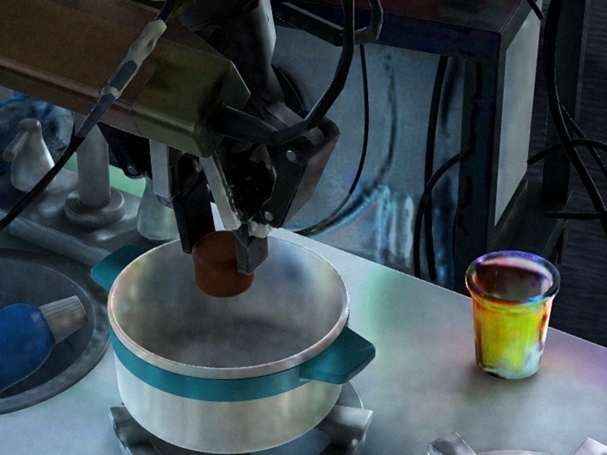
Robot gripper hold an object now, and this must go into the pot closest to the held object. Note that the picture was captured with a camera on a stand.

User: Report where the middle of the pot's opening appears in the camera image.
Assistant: [228, 297]
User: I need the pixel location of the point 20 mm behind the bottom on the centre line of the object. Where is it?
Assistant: [222, 251]
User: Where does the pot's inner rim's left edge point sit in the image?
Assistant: [112, 300]
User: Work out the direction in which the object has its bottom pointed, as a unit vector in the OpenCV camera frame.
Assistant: [0.05, 0.80, 0.60]
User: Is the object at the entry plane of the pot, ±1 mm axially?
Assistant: No
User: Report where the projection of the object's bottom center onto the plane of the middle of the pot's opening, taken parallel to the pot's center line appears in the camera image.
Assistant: [225, 297]
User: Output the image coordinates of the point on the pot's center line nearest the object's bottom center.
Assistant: [228, 281]
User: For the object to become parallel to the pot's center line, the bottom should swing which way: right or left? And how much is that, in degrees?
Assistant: Left, 3 degrees
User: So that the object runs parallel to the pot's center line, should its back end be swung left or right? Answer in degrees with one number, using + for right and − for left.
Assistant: +3
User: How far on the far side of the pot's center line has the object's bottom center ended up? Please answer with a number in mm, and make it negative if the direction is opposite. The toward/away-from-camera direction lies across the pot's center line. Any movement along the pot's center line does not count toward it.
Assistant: -0.4
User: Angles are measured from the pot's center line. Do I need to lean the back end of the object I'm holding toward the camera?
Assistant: No.
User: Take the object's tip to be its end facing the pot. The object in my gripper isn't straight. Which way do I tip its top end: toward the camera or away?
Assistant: Away from the camera.
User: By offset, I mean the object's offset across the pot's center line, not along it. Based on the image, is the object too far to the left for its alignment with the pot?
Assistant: Yes
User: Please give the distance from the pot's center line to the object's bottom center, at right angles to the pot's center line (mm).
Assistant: 1.5 mm
